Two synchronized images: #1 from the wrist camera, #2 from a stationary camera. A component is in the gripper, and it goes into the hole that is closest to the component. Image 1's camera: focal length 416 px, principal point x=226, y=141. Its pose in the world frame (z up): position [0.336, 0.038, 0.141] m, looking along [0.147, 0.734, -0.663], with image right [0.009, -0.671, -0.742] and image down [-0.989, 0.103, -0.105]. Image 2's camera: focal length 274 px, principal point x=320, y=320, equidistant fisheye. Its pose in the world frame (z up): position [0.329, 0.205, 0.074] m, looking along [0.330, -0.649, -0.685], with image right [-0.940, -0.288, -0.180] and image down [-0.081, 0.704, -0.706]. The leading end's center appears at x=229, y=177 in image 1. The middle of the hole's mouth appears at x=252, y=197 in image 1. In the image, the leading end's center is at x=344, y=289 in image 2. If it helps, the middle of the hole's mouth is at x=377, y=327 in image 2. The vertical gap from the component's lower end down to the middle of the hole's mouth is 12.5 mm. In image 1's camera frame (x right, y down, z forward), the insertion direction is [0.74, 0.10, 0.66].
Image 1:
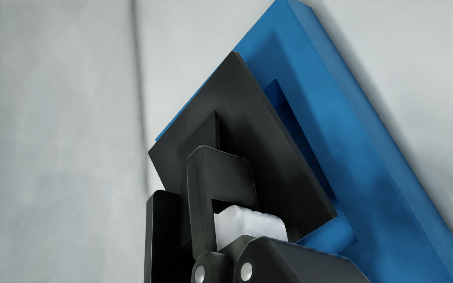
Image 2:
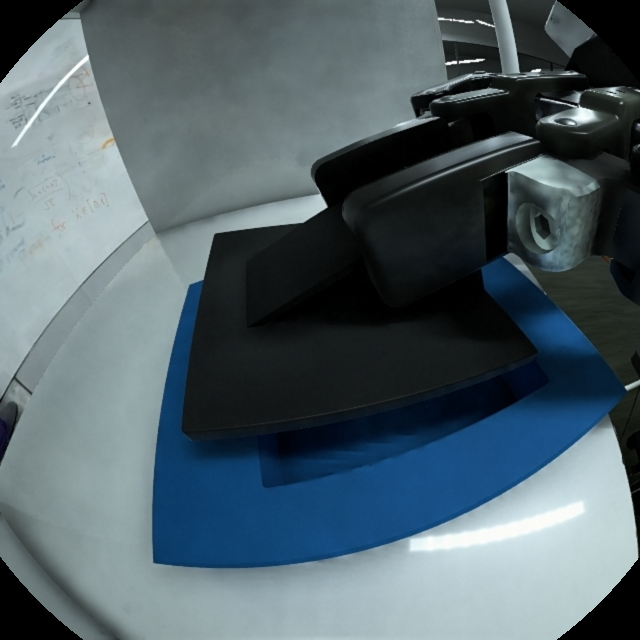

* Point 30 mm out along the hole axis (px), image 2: x=369, y=222
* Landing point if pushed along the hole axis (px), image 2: x=350, y=325
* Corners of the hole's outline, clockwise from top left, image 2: x=250, y=290, x=428, y=243, x=550, y=381, x=262, y=488
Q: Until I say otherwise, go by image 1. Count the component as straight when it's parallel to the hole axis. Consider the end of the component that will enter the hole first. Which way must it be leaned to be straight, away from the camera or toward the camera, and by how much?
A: Toward the camera, 4°
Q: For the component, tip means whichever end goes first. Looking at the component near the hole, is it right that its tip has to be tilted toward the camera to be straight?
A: Yes
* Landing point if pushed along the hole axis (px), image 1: x=252, y=178
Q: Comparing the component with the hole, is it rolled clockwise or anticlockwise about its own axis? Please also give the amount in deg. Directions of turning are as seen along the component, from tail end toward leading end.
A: 0 degrees
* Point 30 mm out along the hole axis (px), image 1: x=192, y=195
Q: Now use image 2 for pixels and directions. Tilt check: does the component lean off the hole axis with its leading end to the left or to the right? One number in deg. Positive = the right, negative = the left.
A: -10
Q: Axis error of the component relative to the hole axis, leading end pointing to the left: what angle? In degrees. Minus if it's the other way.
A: 10
